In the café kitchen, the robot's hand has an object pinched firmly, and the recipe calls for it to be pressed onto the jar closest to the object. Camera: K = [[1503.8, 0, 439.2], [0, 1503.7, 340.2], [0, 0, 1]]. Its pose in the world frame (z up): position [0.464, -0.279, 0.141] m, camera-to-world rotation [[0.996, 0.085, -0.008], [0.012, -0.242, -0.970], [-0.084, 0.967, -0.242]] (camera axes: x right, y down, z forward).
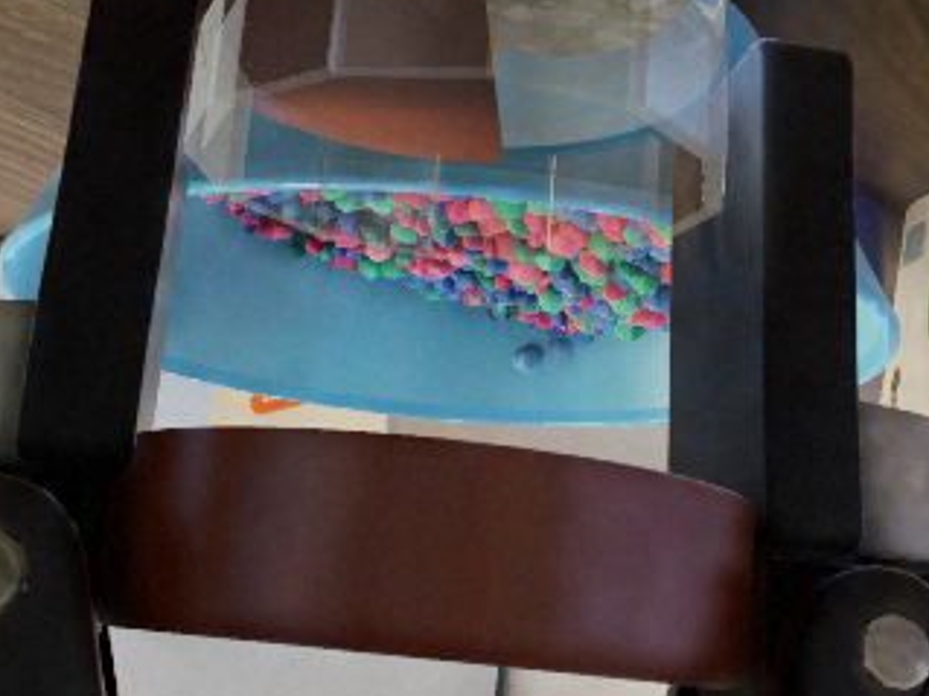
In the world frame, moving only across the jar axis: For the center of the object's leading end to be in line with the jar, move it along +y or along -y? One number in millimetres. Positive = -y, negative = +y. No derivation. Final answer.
-3.4
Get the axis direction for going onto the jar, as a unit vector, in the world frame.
[0.00, 0.00, -1.00]
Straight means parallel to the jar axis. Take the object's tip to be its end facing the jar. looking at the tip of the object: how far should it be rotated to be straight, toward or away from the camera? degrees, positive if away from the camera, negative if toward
+2°
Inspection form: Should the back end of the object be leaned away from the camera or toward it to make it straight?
The back end should be leaned 2° toward the camera.
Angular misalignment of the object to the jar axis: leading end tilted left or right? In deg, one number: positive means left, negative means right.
-1
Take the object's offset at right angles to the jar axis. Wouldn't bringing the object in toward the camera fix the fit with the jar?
Yes
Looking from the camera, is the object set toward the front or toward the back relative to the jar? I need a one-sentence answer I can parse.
It is set toward the back.
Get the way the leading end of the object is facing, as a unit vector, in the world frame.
[0.01, 0.04, -1.00]
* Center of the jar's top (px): (456, 179)
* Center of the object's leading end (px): (431, 480)
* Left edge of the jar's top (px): (187, 156)
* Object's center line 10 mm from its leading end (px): (417, 624)
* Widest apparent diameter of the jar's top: 540 px
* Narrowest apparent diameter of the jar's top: 192 px
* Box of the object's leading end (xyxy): [111, 425, 754, 521]
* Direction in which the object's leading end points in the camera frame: [0.09, -0.97, 0.21]
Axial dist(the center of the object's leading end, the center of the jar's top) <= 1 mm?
No
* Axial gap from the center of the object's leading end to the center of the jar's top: 21.3 mm
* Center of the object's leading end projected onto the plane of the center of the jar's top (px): (456, 195)
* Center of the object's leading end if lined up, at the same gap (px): (431, 473)
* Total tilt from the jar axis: 2°
